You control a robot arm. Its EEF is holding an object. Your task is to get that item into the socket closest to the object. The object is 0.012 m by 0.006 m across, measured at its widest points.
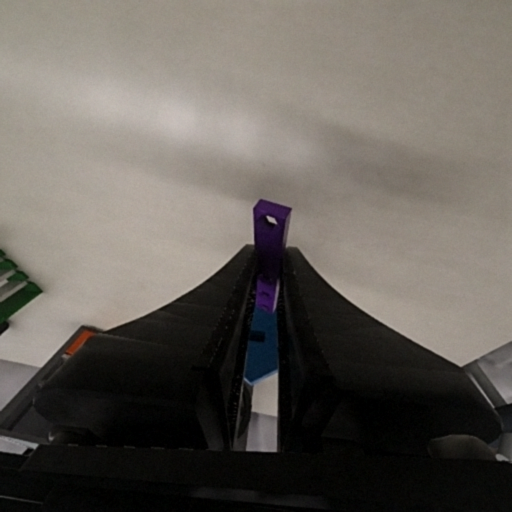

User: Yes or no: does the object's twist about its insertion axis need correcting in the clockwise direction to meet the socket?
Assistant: No
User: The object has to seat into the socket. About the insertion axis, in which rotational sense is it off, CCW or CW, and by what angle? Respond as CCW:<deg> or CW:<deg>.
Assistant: CW:20
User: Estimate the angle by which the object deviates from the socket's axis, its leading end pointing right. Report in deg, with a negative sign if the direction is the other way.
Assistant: -1
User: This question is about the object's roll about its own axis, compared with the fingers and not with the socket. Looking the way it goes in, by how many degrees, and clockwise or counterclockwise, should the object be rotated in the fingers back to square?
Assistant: It should be rotated 22° counterclockwise back to square.
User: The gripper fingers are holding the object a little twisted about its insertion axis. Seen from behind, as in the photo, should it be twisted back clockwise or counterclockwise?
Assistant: Counterclockwise
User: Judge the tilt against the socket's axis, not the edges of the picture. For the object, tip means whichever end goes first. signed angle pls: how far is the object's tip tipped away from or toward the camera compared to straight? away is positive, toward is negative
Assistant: +2°
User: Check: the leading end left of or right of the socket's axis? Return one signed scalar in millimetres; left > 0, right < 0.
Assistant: -8.6
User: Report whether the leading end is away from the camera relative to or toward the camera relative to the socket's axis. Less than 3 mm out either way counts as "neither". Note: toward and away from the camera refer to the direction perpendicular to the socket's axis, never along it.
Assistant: away
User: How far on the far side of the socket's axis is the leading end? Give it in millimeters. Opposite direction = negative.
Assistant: 8.9
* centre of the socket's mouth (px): [255, 335]
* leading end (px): [266, 307]
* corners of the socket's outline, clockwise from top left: [247, 329], [265, 331], [264, 342], [246, 340]
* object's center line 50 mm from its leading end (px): [268, 266]
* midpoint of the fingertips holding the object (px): [268, 266]
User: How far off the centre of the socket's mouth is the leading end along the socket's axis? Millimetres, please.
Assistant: Hard to tell at this size: roughly 31 to 48 mm. A closer look would help.
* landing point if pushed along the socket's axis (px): [265, 324]
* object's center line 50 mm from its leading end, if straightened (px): [266, 263]
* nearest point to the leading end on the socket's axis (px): [253, 320]
